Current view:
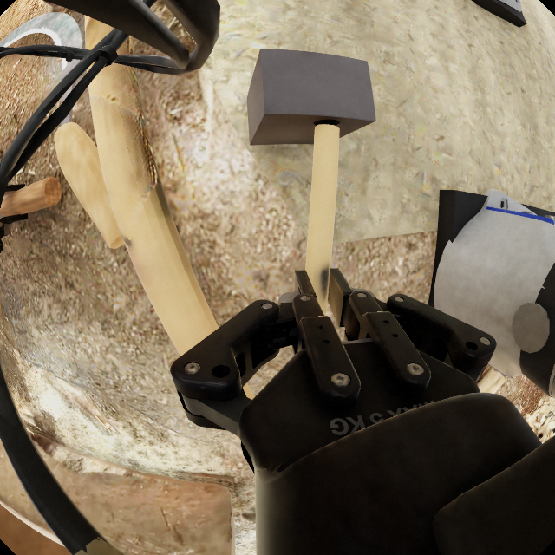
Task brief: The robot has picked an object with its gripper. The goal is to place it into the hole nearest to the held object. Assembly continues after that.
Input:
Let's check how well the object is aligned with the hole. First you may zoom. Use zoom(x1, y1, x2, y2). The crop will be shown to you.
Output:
zoom(250, 80, 380, 210)
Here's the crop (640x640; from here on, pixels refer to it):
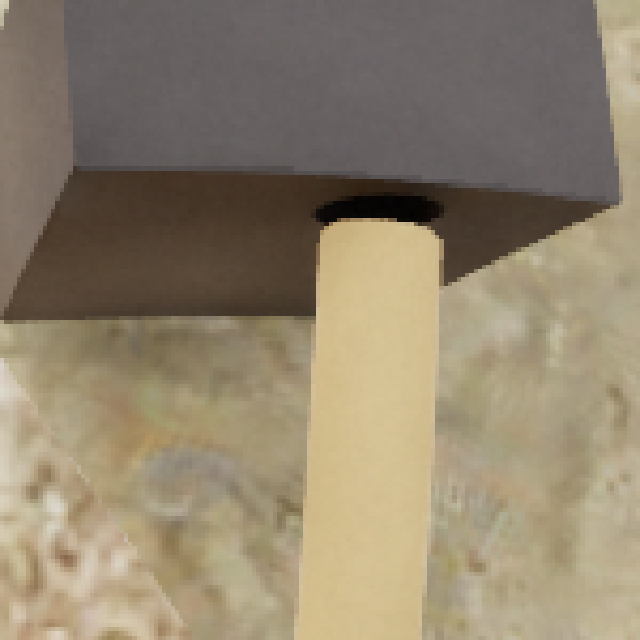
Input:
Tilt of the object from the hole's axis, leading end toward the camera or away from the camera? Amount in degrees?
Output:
toward, 5°
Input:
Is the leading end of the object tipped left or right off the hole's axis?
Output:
right
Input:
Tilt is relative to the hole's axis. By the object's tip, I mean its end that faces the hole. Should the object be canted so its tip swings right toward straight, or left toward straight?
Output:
Left
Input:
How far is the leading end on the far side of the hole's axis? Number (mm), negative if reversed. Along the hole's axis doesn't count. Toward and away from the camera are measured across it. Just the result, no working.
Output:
-4
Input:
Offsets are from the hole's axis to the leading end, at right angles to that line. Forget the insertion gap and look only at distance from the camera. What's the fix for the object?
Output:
Move it away from the camera.
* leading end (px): (380, 227)
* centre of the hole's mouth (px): (379, 212)
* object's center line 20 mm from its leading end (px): (379, 393)
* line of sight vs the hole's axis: 74°
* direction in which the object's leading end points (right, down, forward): [-0.01, -0.92, -0.39]
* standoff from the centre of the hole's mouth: 3 mm
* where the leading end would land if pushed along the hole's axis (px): (378, 203)
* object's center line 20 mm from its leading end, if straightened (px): (393, 391)
